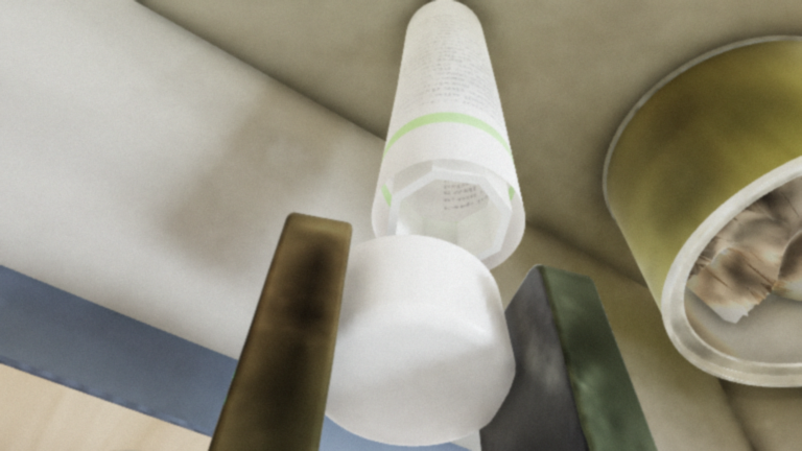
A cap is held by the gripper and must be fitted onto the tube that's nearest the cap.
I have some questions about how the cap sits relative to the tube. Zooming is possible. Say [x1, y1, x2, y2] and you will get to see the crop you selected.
[270, 61, 660, 451]
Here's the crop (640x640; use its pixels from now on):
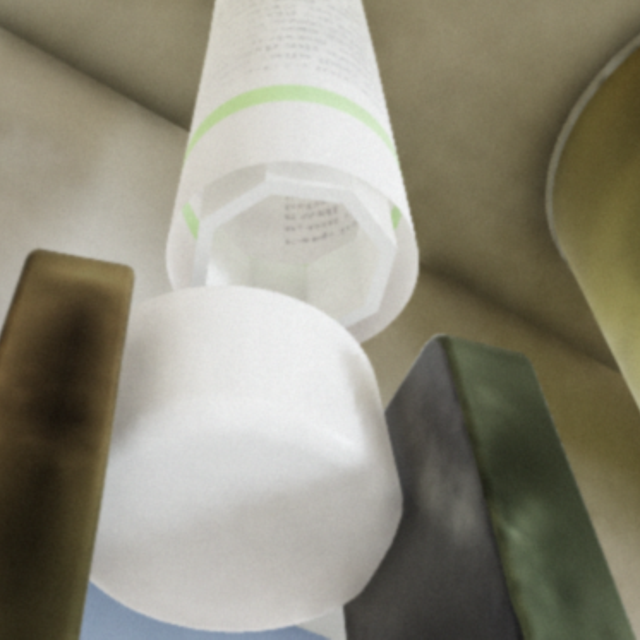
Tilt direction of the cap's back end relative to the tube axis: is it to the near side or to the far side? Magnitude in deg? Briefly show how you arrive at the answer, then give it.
If it were straight, the cap would be seen about 46° from end-on
It's seen about 42° from end-on
Its back end leans 46 - 42 = 4° to the near side, so its leading end points to the far side
So: Near side, 4°
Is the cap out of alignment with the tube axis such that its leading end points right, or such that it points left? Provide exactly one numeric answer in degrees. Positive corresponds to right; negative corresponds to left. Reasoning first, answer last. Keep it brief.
Leading end at (228, 402)
10 mm back along its center line: (229, 495)
If it were straight, that would be at (223, 501)
The difference has a component of 6.8 px right
At about 13.69 px/mm, that's 6.8 / 13.69 = 0.5 mm
Its back end leans asin(0.5 / 10) = 3° that way, so its leading end points left
So: -3
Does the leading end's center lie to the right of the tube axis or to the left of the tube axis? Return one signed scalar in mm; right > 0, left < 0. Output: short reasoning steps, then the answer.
Leading end at (228, 402), tube at (291, 268)
Gap along the axis ≈ 14.3 mm
Pushed straight on, it lands at (235, 295)
Its miss has a component of 55.6 px left
Scale that way ≈ 10.51 px/mm
Offset = 55.6 / 10.51 = 5.3 mm
So: -5.3
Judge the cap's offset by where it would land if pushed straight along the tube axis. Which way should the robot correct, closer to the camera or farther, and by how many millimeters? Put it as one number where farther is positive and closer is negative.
-3.4 mm
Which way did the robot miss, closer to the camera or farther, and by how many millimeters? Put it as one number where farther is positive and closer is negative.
+3.4 mm
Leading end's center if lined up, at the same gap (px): (294, 374)
